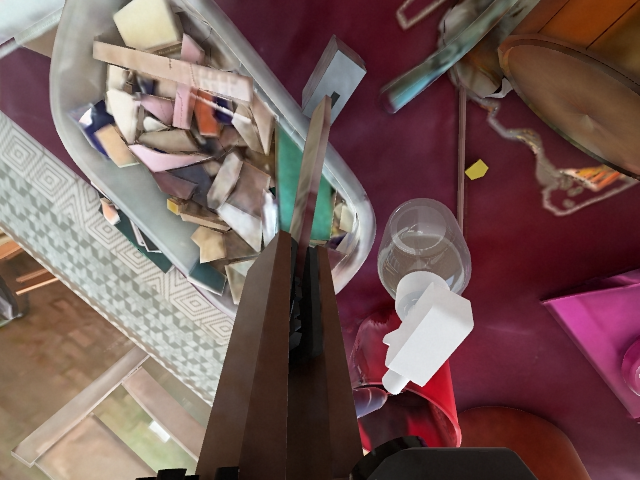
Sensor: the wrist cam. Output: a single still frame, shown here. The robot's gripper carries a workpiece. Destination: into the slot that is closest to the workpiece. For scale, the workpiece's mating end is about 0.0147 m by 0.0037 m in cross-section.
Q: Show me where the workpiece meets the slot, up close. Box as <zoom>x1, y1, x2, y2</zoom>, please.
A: <zoom>230, 30, 380, 180</zoom>
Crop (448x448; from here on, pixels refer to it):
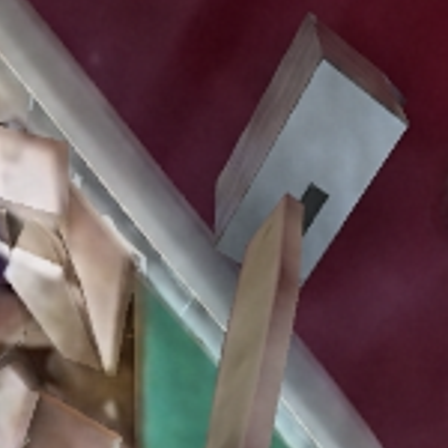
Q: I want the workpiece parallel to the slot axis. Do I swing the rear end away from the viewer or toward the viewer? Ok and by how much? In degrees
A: 10.4° toward
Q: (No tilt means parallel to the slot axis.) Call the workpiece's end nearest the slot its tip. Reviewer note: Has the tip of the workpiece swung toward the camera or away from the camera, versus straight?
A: The tip has swung 10.4° toward the camera.
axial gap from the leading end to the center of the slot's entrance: 12.8 mm
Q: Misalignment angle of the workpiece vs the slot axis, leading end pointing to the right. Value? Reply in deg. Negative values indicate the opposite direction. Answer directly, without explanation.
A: 9.3
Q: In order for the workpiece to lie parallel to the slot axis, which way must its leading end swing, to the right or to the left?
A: left
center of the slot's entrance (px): (297, 225)
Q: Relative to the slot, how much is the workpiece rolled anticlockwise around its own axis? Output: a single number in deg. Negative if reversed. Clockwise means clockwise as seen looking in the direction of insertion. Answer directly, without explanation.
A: -3.3
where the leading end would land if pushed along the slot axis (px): (272, 199)
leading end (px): (274, 224)
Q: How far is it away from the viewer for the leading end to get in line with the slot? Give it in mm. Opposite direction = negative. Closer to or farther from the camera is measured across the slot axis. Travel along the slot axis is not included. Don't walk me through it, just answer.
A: 5.4
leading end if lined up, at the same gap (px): (301, 251)
